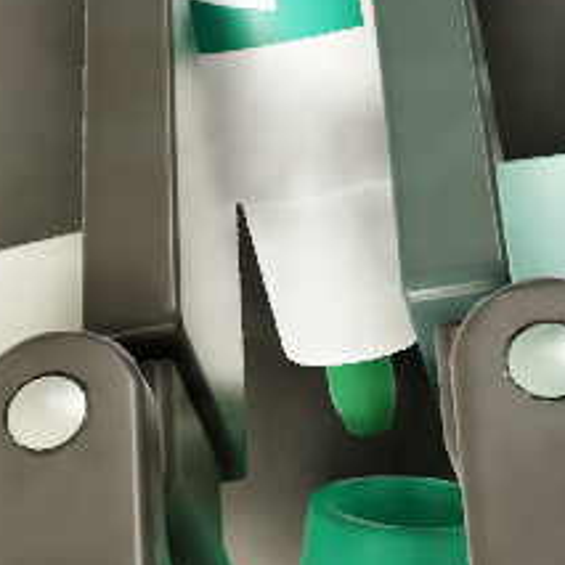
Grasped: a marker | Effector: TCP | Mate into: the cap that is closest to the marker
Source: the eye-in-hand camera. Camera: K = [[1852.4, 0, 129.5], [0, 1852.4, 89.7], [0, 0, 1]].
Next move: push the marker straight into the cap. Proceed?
No. Tilt the marker's tail end 13 degrees to the right and 3 degrees away from the viewer, pivoting on its leading end. Move the marker 0.004 m to the right and 0.001 m toward the viewer. Then slide it straight in.
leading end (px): [371, 430]
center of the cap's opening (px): [411, 503]
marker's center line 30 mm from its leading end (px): [300, 64]
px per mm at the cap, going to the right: 12.8
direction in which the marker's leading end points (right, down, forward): [0.20, 0.98, 0.09]
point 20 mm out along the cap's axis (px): [425, 252]
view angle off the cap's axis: 74 degrees
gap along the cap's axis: 0.005 m
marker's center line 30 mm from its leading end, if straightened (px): [391, 56]
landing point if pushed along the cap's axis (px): [367, 494]
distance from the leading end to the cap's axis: 0.004 m
